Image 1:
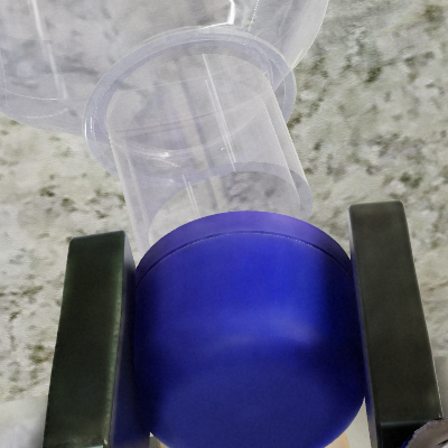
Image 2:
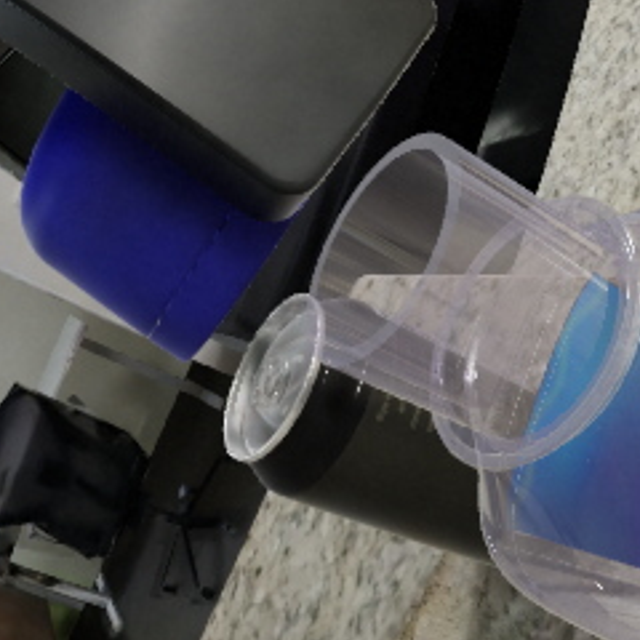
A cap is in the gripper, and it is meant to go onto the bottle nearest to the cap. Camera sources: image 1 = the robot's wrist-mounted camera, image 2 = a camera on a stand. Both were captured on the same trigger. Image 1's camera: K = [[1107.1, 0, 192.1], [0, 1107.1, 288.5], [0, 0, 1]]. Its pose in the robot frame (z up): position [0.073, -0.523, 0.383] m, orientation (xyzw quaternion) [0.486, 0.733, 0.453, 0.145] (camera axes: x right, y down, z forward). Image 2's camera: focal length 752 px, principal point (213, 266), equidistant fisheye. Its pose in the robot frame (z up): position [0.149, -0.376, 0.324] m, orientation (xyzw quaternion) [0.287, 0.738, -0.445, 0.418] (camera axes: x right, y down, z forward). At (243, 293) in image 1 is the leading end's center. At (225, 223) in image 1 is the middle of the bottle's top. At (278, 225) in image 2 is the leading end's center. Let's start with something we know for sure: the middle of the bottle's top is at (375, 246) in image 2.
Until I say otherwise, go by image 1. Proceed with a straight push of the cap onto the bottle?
No. Swing the cap's tail end 10.2 degrees to the right and 12.7 degrees away from the viewer, pivoting on its leading end. Move the cap 2.6 mm toward the viewer. Then guide it straight on.
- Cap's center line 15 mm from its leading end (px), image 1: (248, 379)
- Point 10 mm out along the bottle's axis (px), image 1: (243, 281)
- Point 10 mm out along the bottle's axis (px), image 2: (289, 200)
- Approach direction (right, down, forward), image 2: [0.87, 0.42, 0.25]
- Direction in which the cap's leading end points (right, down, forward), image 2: [0.83, 0.56, 0.01]
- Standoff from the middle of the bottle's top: 10.2 mm
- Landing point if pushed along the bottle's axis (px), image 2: (366, 271)
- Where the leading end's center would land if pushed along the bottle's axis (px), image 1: (225, 235)
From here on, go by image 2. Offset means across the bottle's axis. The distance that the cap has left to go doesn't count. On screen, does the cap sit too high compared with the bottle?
No
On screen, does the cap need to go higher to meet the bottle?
Yes
